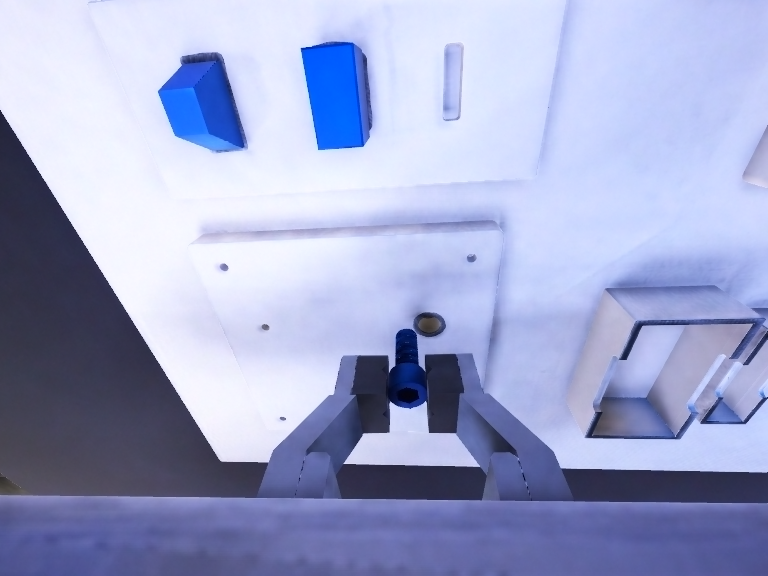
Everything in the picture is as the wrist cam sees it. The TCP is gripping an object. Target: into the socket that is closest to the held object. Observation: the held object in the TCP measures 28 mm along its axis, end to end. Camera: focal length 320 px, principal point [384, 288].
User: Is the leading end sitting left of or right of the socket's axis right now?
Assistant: left
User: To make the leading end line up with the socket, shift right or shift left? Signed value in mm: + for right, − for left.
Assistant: 9.2
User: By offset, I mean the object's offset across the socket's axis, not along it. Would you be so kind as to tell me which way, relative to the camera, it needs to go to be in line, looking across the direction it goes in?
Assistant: Away from the camera
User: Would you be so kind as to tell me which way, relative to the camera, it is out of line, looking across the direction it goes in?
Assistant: Toward the camera
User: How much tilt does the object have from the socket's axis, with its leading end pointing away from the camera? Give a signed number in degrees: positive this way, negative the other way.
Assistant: 0.6
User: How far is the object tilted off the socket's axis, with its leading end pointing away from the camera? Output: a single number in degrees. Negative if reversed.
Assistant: 0.6
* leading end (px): [406, 335]
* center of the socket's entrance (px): [429, 325]
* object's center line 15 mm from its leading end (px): [407, 364]
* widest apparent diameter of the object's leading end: 21 px
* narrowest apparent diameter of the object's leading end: 16 px
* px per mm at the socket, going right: 2.5
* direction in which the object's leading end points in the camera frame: [0.04, -0.53, 0.85]
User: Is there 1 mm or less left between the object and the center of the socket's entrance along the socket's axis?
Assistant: no
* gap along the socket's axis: 7.1 mm
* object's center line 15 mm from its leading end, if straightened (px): [406, 365]
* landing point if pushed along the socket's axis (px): [406, 324]
